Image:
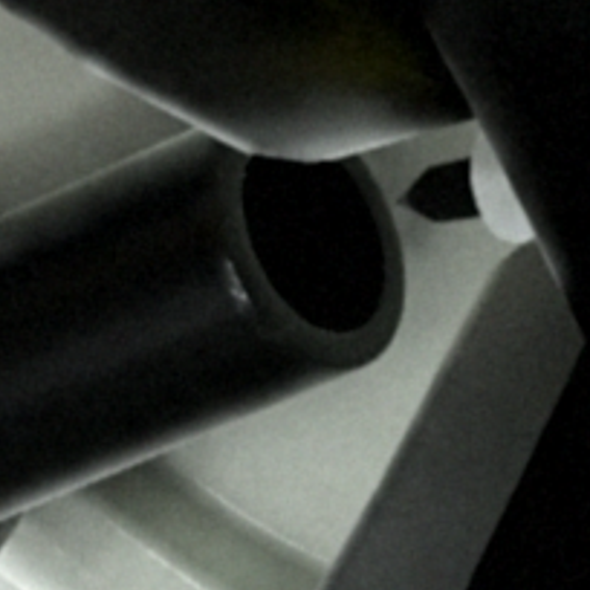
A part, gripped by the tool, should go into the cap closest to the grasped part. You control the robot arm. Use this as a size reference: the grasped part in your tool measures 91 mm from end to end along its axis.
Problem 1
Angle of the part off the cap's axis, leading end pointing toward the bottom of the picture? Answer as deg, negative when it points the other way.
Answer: -11
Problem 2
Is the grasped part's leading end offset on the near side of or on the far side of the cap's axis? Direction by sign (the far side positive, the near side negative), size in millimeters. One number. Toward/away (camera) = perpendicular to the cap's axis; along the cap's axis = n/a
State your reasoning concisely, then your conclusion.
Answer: Leading end at [394, 202], cap at [315, 232]
Gap along the axis ≈ 4.6 mm
Pushed straight in, it lands at [287, 249]
Its miss has a component of 32.1 px to the near side
Scale that way ≈ 16.95 px/mm
Offset = 32.1 / 16.95 = 1.9 mm
Answer: -1.9
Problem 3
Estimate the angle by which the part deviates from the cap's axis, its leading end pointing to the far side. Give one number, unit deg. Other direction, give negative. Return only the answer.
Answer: -4
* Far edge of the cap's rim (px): [370, 208]
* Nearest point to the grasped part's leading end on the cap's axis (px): [421, 186]
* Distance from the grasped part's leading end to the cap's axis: 1.9 mm
